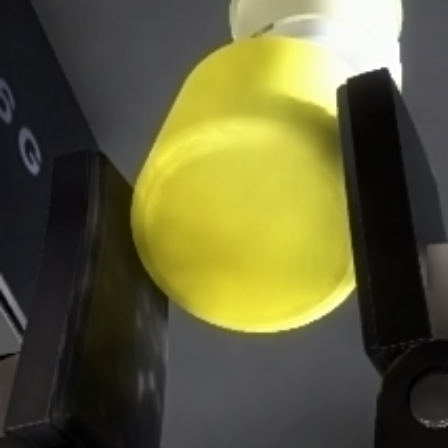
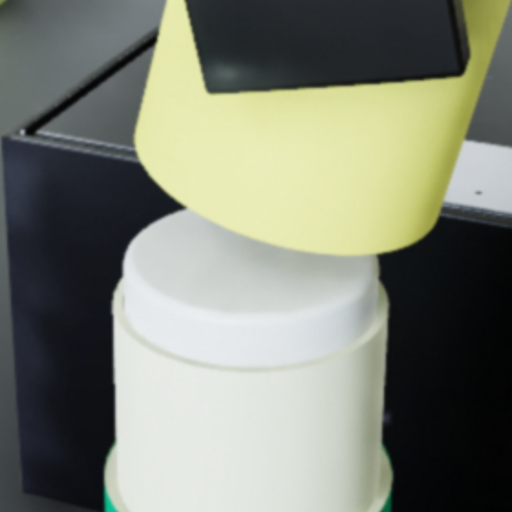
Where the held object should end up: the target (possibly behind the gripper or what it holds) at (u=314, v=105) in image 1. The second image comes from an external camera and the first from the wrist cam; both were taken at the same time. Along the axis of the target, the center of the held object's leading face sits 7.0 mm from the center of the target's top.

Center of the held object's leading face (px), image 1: [275, 133]
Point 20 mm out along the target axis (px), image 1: [314, 192]
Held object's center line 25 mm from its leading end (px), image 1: [252, 217]
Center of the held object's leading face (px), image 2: [288, 168]
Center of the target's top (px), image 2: [251, 252]
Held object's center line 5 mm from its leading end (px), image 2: [300, 123]
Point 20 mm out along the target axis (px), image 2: [254, 59]
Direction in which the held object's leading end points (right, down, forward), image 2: [-0.24, 0.88, 0.41]
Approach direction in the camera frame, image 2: [-0.02, 0.93, 0.36]
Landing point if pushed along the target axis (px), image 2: [286, 231]
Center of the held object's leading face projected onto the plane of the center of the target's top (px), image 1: [277, 105]
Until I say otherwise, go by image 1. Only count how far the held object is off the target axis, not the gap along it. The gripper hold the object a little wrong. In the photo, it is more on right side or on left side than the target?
Left side
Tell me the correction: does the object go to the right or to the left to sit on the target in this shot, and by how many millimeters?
To the right, 6 millimeters
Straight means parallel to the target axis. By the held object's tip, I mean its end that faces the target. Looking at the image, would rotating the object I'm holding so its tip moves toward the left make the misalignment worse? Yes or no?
No
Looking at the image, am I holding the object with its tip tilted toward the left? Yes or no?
No
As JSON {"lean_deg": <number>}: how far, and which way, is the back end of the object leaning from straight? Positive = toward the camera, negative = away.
{"lean_deg": 13}
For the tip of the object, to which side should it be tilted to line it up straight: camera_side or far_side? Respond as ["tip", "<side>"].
["tip", "camera_side"]
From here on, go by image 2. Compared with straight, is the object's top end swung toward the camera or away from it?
The top end is swung toward the camera.
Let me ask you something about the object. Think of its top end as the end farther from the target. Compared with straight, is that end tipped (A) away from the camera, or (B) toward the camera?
B
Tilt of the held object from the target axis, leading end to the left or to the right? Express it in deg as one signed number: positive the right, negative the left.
-13
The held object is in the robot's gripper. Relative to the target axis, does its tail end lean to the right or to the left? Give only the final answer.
Right
